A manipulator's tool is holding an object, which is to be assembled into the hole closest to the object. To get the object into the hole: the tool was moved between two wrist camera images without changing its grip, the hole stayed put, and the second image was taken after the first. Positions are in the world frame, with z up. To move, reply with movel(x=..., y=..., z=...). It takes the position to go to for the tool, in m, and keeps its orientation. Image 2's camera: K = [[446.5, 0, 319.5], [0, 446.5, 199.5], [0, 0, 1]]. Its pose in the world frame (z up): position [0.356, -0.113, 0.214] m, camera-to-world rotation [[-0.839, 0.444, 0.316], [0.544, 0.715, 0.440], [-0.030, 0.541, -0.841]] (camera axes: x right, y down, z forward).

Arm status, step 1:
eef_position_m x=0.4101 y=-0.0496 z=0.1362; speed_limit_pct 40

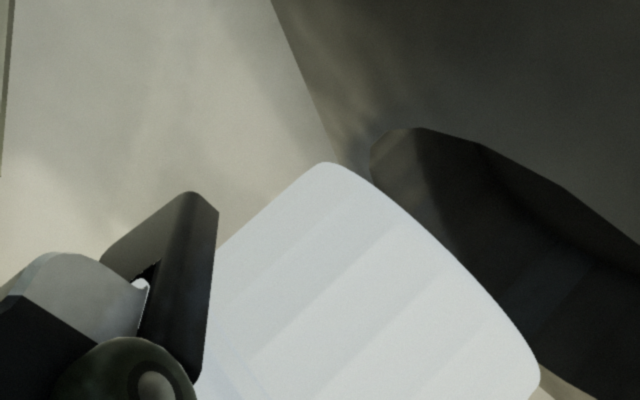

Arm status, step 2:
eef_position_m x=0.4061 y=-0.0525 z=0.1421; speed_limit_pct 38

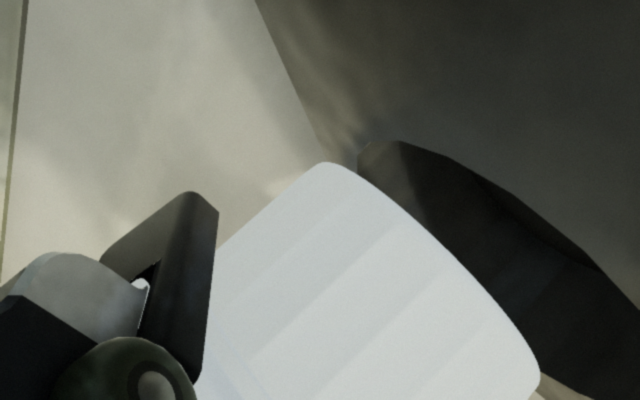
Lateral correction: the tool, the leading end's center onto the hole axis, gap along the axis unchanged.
movel(x=0.3984, y=-0.0537, z=0.1540)
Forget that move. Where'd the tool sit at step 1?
x=0.4101 y=-0.0496 z=0.1362
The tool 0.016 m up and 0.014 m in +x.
movel(x=0.4201, y=-0.0525, z=0.1581)
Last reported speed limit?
38%
